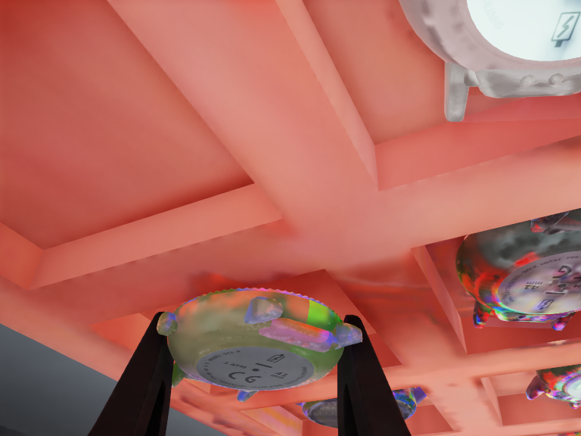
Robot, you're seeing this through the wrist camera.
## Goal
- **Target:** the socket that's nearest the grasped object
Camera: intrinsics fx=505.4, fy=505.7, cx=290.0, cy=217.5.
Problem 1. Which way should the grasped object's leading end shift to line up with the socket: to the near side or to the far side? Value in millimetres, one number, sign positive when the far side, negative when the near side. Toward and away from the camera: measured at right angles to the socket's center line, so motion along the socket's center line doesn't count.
18.6
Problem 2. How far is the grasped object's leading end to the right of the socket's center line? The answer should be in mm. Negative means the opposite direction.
0.4
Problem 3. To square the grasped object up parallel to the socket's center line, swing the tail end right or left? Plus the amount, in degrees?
left, 1 degree
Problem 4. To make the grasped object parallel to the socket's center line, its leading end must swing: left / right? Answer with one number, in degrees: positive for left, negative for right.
-1
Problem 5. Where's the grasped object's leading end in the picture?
[257, 326]
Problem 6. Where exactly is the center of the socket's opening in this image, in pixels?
[254, 345]
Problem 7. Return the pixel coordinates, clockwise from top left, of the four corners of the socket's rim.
[86, 324], [325, 267], [403, 364], [210, 394]
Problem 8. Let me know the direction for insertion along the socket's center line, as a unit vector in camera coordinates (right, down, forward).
[0.02, -0.79, 0.61]
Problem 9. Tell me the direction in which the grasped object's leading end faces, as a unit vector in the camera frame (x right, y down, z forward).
[0.00, -0.80, 0.61]
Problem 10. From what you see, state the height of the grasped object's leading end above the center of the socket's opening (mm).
3.0 mm
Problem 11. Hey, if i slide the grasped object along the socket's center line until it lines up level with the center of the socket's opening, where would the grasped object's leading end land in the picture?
[258, 315]
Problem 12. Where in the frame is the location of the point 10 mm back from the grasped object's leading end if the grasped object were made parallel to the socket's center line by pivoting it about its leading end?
[254, 365]
